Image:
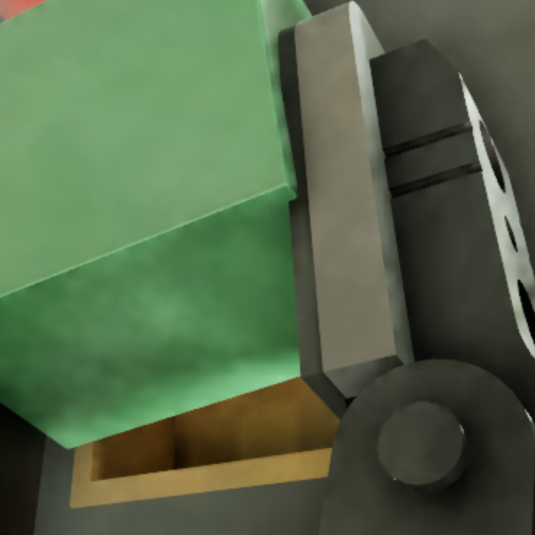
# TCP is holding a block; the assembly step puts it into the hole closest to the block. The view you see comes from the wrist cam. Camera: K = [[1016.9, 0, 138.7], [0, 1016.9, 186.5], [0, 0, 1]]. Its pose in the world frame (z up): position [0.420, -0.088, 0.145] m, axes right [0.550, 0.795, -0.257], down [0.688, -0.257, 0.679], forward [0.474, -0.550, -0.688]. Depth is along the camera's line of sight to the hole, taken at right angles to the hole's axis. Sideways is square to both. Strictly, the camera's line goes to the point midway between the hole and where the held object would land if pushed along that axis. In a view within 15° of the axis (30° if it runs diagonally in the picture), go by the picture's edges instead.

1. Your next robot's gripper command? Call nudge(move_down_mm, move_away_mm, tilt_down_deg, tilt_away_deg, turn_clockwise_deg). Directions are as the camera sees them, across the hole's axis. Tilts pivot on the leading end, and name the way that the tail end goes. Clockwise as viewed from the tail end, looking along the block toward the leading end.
nudge(0.6, -2.2, 8, 0, 10)
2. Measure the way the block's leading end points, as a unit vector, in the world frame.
[0.97, -0.09, -0.20]
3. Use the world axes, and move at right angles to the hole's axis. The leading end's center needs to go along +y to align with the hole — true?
Yes
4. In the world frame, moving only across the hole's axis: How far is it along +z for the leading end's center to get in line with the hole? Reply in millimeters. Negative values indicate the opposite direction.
1.8
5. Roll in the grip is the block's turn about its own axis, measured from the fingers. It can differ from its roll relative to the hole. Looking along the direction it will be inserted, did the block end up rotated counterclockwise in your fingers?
Yes
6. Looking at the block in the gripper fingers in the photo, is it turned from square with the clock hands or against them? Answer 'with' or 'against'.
against
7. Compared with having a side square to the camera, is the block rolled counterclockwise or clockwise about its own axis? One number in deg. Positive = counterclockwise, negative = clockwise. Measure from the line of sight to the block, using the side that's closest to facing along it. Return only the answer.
-28
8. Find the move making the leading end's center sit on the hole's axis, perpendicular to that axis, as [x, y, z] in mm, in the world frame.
[0.6, 1.2, 1.8]
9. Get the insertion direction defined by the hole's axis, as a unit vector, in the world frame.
[0.95, 0.00, -0.30]
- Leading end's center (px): (211, 247)
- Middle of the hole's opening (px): (245, 279)
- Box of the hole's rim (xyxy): [89, 75, 430, 481]
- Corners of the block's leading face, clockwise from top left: (72, 180), (342, 64), (408, 343), (66, 450)
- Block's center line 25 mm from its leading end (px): (87, 110)
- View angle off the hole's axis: 41°
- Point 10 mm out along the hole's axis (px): (194, 242)
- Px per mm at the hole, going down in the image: 8.9
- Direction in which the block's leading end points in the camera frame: [0.51, 0.56, 0.65]
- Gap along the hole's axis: 5.1 mm
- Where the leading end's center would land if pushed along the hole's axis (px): (236, 266)
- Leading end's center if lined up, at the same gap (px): (220, 261)
